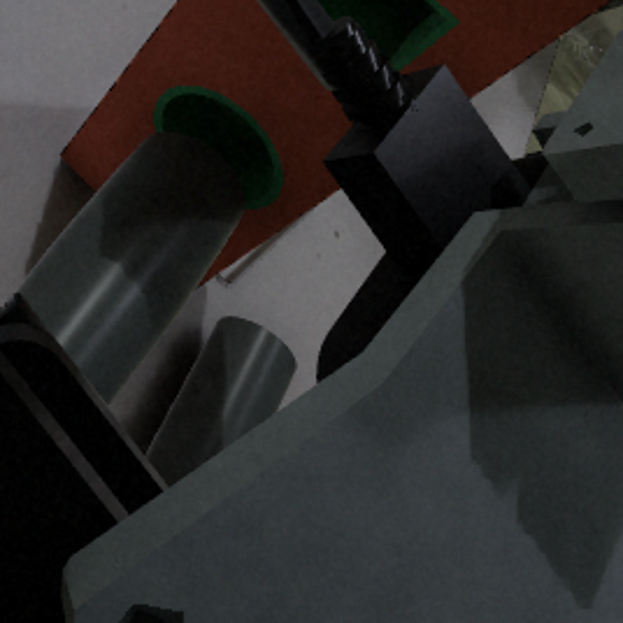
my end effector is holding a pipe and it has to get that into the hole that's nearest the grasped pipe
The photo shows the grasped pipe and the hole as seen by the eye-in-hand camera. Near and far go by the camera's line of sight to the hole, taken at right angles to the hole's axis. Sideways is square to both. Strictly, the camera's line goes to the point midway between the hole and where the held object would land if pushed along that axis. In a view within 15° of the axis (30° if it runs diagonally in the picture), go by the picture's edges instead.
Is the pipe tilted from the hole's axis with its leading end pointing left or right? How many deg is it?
3° left
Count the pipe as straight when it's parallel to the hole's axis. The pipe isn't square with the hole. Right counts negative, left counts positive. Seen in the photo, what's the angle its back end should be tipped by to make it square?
3°
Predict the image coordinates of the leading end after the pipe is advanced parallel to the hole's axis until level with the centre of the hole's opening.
(208, 160)
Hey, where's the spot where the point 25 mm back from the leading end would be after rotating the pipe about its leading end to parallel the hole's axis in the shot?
(129, 250)
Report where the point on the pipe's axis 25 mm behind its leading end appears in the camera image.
(137, 250)
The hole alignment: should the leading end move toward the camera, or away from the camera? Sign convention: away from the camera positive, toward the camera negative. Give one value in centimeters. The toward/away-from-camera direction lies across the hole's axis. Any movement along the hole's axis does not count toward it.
-0.6
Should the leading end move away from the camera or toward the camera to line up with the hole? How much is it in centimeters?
0.6 cm toward
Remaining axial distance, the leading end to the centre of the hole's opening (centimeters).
0.8 cm
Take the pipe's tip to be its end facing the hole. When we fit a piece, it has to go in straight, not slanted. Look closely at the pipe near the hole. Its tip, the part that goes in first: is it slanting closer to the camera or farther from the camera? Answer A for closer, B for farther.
B
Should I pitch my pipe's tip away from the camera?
No.
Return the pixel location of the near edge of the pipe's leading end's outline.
(217, 150)
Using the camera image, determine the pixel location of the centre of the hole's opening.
(215, 148)
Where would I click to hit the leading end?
(190, 181)
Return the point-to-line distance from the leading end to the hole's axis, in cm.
0.6
